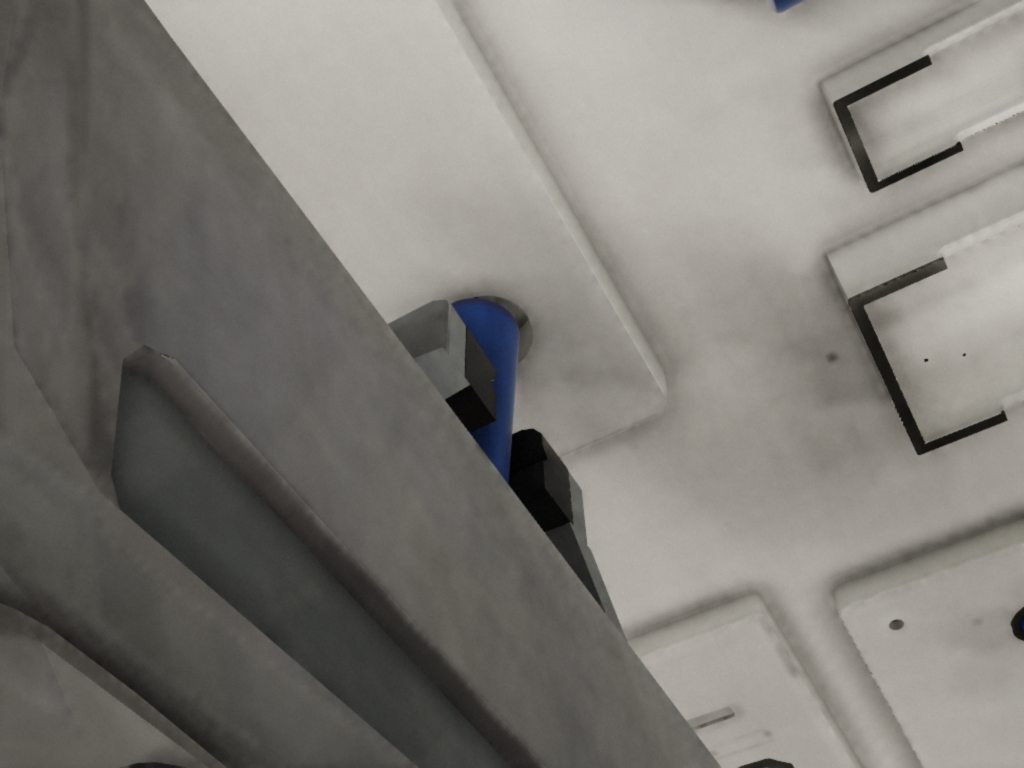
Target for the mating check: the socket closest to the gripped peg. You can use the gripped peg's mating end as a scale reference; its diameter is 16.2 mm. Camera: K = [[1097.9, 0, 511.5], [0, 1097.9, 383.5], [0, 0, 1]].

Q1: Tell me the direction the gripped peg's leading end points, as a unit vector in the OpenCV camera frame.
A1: [0.05, -0.64, 0.77]
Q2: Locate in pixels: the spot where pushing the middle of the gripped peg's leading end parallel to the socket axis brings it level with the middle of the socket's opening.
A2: (477, 324)
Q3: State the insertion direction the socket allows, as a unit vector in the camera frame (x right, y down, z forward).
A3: [0.03, -0.53, 0.84]
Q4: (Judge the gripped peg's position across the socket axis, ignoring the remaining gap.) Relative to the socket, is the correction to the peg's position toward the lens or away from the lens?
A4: Away from the lens
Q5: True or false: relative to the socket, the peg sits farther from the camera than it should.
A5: False
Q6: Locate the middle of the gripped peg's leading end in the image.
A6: (476, 331)
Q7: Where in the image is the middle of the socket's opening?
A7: (488, 335)
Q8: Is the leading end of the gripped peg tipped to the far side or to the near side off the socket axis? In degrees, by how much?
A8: Near side, 8 degrees
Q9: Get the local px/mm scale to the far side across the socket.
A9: 4.5
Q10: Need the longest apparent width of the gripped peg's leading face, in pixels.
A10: 86 px
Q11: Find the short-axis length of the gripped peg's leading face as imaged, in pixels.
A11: 68 px
